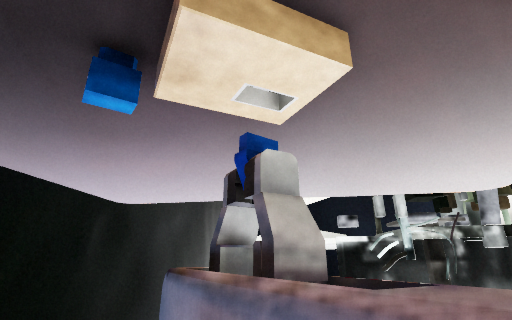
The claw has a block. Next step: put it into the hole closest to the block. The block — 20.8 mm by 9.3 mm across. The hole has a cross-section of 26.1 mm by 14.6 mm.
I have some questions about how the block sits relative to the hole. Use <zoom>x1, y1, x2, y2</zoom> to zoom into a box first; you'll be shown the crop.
<zoom>190, 60, 320, 190</zoom>
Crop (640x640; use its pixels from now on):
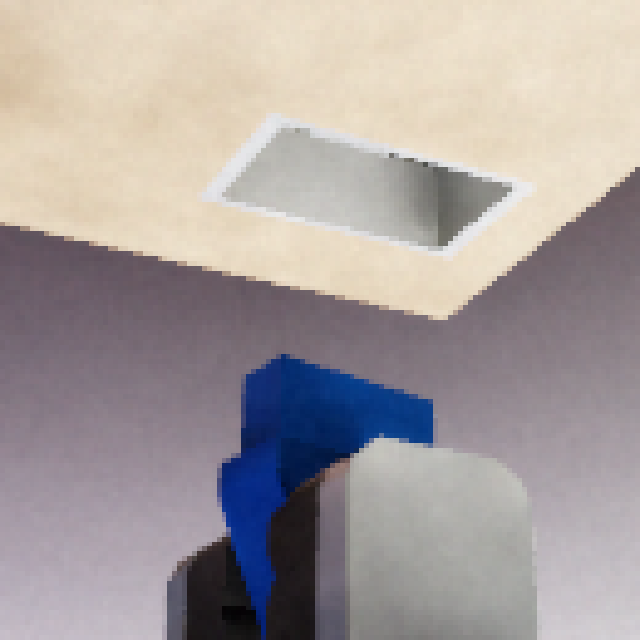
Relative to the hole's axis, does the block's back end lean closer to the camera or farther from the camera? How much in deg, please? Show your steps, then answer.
If it were straight, the block would be seen about 67° from end-on
It's seen about 66° from end-on
Its back end leans 67 - 66 = 1° closer to the camera, so its leading end points farther from the camera
So: Closer, 1°
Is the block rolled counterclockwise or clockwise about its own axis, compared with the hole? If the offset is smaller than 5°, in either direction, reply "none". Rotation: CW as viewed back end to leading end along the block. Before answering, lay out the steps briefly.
Across its leading end, its midline runs from (261, 365) to (413, 410)
Matched to the hole, that would run from (254, 371) to (421, 406)
So it's rolled about 9° clockwise
So: Clockwise
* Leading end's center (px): (340, 389)
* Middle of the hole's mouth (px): (367, 192)
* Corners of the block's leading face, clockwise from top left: (243, 377), (280, 353), (434, 400), (394, 420)
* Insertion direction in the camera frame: [-0.01, -0.94, 0.33]
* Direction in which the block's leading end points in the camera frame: [0.01, -0.94, 0.34]
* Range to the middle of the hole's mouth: 14.3 cm
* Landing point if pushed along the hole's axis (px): (337, 195)
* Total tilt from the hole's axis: 1°
